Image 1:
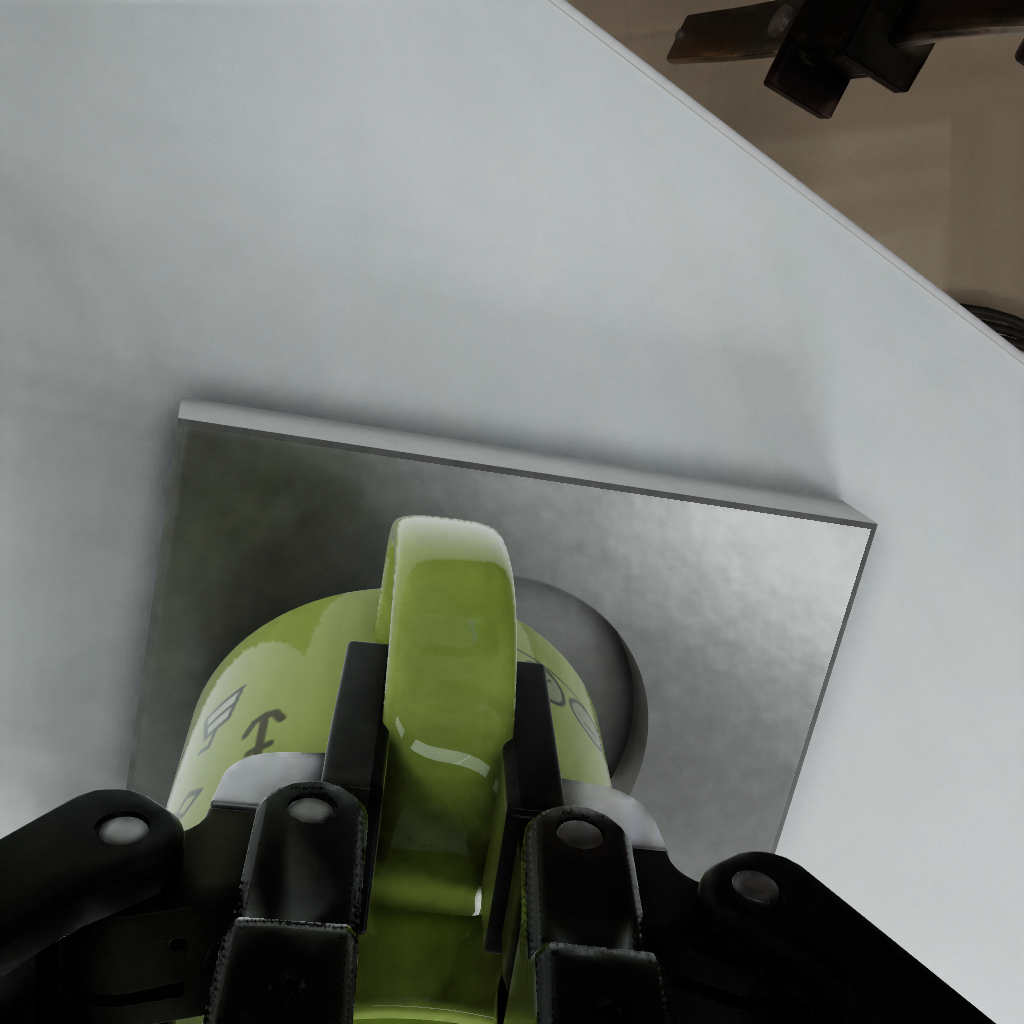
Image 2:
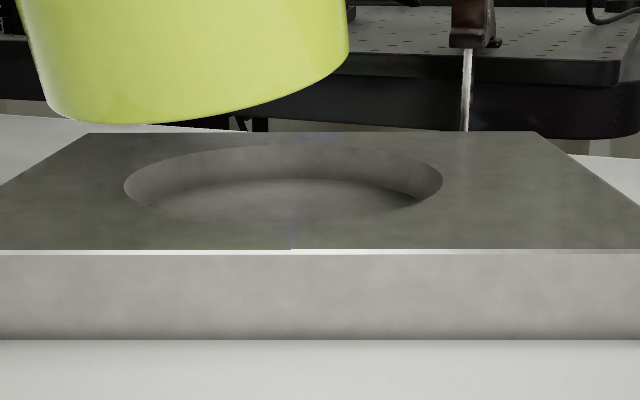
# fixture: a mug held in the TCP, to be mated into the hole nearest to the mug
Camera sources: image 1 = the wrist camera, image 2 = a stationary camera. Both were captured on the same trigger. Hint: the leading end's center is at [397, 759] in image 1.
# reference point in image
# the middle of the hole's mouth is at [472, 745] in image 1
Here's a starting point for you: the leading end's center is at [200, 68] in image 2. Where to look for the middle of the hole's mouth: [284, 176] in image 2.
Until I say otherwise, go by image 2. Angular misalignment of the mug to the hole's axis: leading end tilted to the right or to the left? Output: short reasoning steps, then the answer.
Leading end at [200, 68]
10 mm back along its center line: [193, 32]
If it were straight, that would be at [198, 31]
The difference has a component of 5.2 px to the left
At about 3.7 px/mm, that's 5.2 / 3.7 = 1.4 mm
Its back end leans asin(1.4 / 10) = 8° that way, so its leading end points to the right
Final answer: right

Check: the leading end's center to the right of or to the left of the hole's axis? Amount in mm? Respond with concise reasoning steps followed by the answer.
Leading end at [200, 68], hole at [284, 176]
Gap along the axis ≈ 28.4 mm
Pushed straight in, it lands at [205, 167]
Its miss has a component of 79.1 px to the left
Scale that way ≈ 3.58 px/mm
Offset = 79.1 / 3.58 = 22.1 mm
Final answer: 22.1 mm left

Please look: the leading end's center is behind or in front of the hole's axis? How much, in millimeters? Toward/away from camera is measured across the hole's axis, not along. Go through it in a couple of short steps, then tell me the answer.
Image 2: leading end at [200, 68], hole at [284, 176]
Image 1: leading end at [397, 759], hole at [472, 745]
Let g be the gap along the axis, d the offset away from image 2's camera, and s the offset to the right in image 2
s ≈ -22.1 mm
In image 2 it looks 30.4 mm out along the axis: 0.97 g + 0.24 d + 0.01 s = 30.4
In image 1 it looks -2.9 mm out along the axis: 0.52 g - 0.79 d + 0.33 s = -2.9
Solving: g = 28.3 mm, d = 13.1 mm
Final answer: 13.1 mm behind

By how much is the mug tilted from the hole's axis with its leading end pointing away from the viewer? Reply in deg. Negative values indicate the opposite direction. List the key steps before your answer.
If it were straight, the mug would be seen about 84° from end-on
It's seen about 74° from end-on
Its back end leans 84 - 74 = 10° toward the viewer, so its leading end points away from the viewer
Final answer: 10
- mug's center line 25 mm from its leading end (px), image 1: [393, 848]
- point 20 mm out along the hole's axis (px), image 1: [489, 791]
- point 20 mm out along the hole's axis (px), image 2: [283, 103]
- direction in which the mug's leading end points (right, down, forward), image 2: [0.13, 0.88, 0.45]
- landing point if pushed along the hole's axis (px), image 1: [381, 696]
